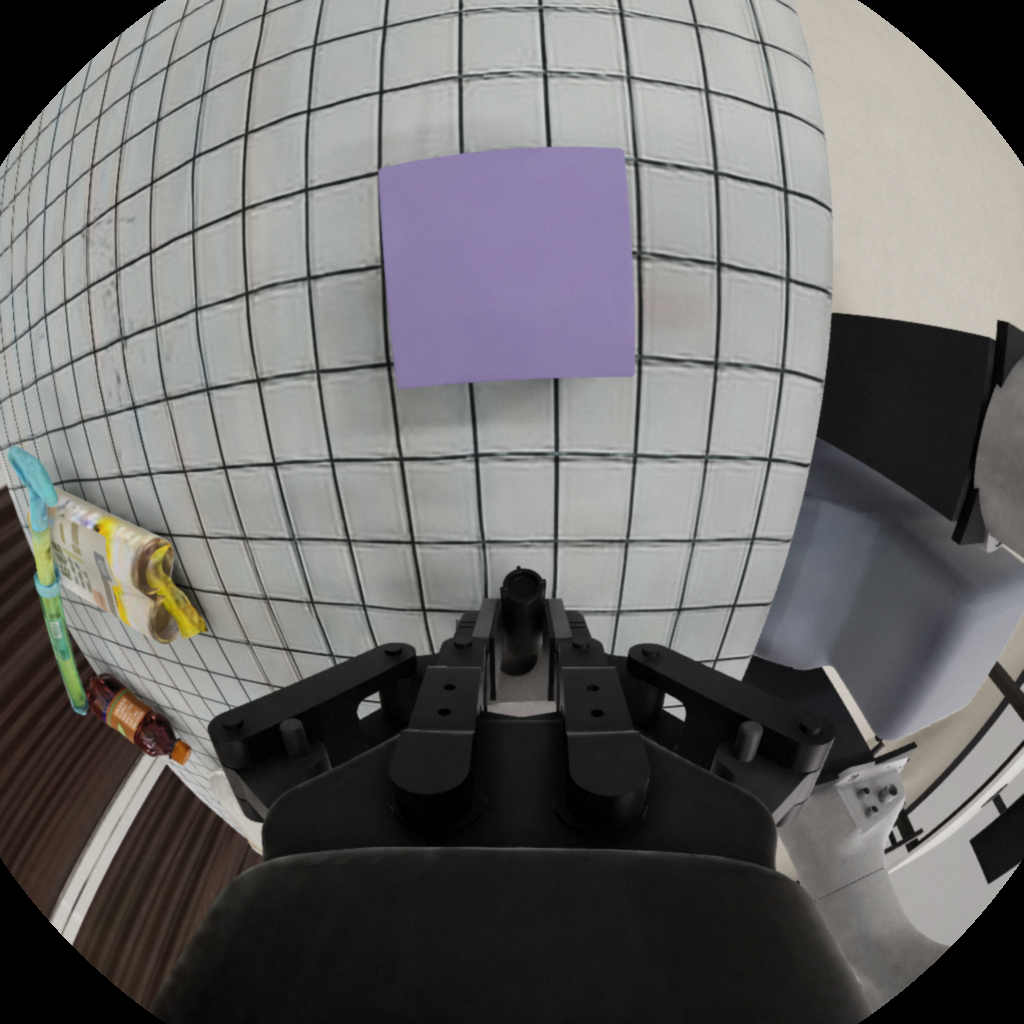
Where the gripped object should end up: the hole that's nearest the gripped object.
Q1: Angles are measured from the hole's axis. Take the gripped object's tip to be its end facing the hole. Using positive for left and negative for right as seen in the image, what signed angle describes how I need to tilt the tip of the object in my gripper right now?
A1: -4°

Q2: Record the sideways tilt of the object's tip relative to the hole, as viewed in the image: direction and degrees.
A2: Left, 4°

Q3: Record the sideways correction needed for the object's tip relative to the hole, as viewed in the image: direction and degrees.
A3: Right, 4°

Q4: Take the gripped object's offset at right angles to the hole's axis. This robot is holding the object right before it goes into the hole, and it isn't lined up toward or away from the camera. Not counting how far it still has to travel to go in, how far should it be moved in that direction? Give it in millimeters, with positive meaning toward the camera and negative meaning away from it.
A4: +1.3 mm

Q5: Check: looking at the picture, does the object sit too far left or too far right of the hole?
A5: Too far right

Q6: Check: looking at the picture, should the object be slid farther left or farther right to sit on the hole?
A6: Farther left

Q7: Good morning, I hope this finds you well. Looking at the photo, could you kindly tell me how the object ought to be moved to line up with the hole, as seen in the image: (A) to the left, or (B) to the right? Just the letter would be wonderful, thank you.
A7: A
